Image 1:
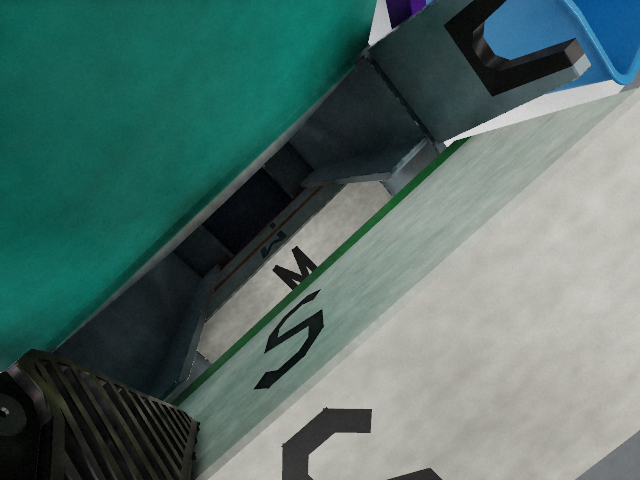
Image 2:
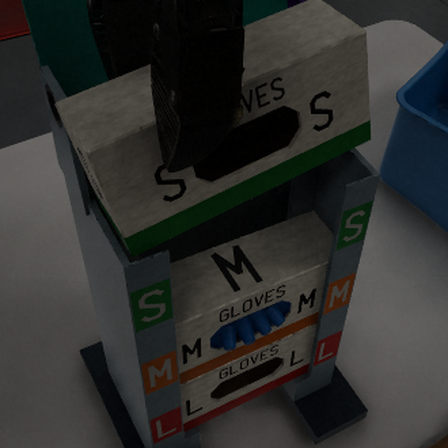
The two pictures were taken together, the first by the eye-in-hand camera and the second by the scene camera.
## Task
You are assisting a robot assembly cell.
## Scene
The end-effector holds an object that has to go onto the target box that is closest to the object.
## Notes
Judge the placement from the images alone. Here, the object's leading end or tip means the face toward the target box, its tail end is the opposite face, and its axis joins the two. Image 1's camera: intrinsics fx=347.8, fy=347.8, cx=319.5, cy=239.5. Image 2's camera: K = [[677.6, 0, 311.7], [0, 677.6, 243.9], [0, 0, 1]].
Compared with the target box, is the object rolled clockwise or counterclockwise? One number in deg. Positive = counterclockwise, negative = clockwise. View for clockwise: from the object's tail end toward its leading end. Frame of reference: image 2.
0

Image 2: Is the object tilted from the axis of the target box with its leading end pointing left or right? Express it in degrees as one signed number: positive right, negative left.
11

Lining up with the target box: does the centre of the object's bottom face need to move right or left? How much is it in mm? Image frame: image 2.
left, 0.2 mm
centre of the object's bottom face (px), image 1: [342, 327]
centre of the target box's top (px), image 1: [304, 277]
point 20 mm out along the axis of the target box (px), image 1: [310, 286]
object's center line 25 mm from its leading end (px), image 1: [349, 364]
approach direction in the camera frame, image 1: [-0.22, -0.13, 0.97]
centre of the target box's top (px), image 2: [236, 267]
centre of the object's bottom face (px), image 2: [239, 173]
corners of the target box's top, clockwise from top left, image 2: [111, 283], [314, 208], [351, 253], [141, 340]
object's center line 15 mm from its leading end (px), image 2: [234, 151]
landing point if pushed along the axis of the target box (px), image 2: [236, 266]
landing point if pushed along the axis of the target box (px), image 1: [304, 276]

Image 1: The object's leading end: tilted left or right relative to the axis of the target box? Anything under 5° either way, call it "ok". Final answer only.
right
